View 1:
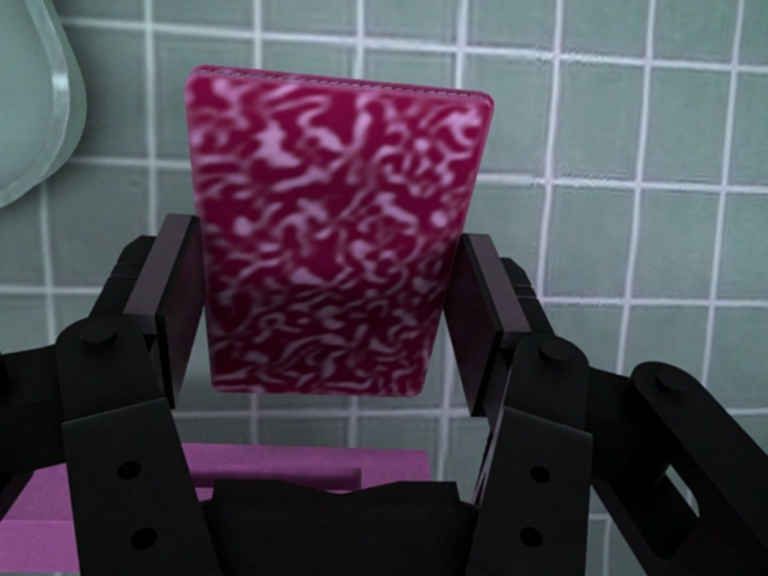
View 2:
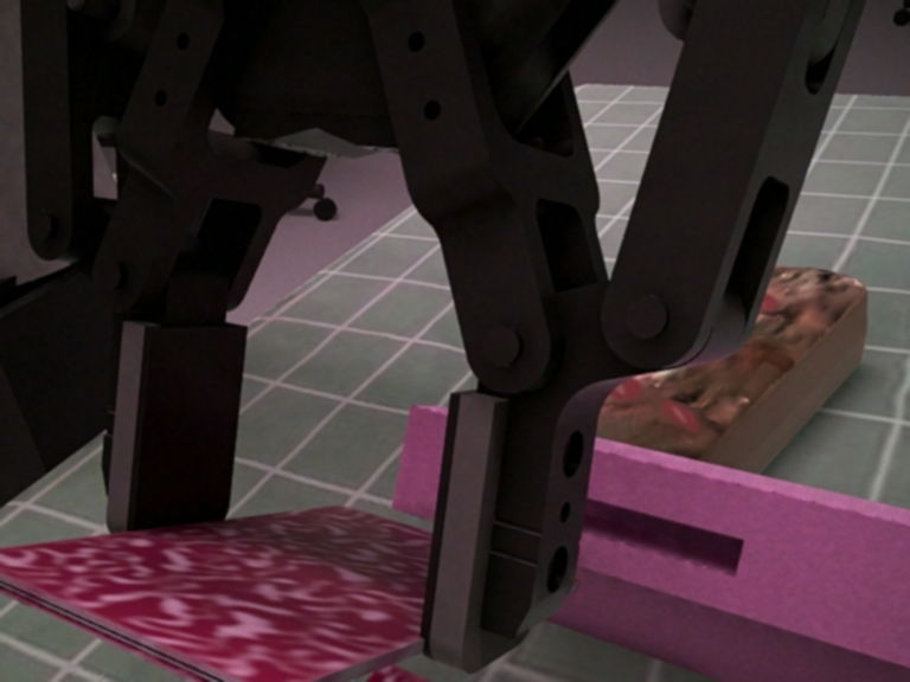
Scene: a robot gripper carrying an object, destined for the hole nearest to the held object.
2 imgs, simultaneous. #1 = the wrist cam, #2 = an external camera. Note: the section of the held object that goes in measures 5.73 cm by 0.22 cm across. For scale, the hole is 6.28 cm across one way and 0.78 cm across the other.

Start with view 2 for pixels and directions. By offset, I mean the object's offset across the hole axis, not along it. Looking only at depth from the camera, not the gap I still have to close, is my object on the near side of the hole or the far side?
It's on the far side.
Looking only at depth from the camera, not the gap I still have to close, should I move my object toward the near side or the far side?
Toward the near side.
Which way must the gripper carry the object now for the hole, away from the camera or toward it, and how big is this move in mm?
Toward the camera, 17 mm.
